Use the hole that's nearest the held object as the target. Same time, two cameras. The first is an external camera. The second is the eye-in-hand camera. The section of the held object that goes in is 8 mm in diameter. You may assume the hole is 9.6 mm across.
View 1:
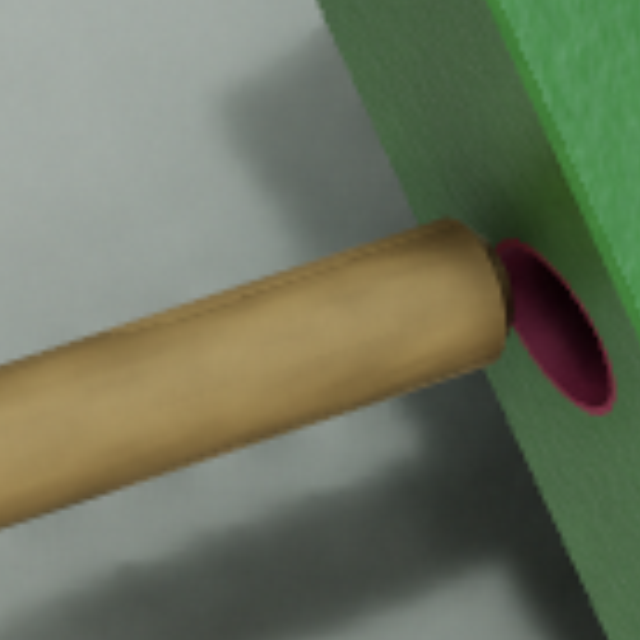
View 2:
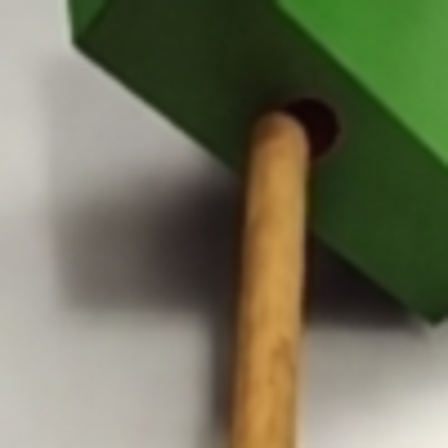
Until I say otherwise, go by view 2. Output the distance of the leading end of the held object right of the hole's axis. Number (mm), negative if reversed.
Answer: -3.8
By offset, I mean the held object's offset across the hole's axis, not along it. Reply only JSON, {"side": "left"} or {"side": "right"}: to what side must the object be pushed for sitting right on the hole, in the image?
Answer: {"side": "right"}
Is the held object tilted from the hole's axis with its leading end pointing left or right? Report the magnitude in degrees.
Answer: right, 7°
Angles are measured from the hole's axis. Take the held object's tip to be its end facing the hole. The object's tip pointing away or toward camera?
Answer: away
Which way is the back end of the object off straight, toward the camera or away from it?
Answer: Toward the camera, by 11°.
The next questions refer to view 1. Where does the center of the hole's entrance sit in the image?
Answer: [554, 327]
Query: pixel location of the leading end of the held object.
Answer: [486, 284]
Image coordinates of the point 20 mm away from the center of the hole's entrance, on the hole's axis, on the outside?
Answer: [245, 520]
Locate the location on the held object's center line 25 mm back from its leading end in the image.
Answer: [66, 425]
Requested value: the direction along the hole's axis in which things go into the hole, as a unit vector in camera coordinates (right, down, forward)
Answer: [0.79, -0.50, 0.35]
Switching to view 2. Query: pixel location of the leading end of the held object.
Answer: [279, 137]
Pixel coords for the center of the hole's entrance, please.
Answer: [305, 130]
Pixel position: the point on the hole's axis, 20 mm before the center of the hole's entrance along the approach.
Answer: [324, 250]
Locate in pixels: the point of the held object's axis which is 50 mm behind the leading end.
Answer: [265, 404]
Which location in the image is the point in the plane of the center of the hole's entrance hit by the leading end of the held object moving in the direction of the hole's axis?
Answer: [277, 128]
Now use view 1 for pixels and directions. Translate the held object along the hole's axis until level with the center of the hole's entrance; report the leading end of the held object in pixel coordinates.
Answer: [509, 270]
